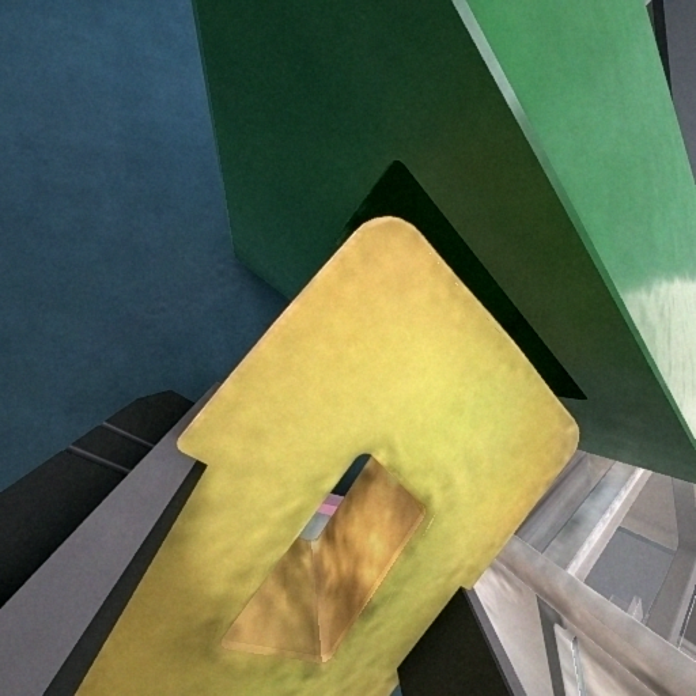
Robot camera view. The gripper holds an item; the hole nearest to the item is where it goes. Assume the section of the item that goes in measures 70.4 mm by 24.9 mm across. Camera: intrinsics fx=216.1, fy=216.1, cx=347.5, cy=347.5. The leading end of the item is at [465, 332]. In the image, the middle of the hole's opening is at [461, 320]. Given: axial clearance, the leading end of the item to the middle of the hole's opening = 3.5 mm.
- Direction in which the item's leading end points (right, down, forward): [0.62, -0.79, 0.02]
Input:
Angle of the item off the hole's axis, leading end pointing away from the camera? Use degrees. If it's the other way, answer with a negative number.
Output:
-10
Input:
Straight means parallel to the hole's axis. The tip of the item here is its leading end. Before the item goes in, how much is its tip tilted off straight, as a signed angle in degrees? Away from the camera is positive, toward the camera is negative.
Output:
-10°
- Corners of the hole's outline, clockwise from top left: [396, 154], [590, 401], [486, 386], [332, 240]
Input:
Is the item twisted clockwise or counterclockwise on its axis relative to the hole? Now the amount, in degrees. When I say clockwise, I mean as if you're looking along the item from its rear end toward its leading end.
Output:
Counterclockwise, 1°
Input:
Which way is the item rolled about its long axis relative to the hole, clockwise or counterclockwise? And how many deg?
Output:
Counterclockwise, 1°
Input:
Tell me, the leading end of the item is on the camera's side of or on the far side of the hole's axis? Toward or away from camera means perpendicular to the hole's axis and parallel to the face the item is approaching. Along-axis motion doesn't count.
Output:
Camera's side
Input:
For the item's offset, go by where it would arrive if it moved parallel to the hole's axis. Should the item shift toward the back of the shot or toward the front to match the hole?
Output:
Toward the back
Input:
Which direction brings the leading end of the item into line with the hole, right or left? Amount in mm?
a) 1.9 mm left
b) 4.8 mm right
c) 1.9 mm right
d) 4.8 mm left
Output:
a
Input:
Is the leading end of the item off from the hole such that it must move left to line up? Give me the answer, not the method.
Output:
Yes
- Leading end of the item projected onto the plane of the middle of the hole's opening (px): [470, 320]
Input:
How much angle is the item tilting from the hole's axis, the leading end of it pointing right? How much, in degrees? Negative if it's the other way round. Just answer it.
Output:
11
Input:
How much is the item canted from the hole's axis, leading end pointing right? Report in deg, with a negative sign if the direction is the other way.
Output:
11
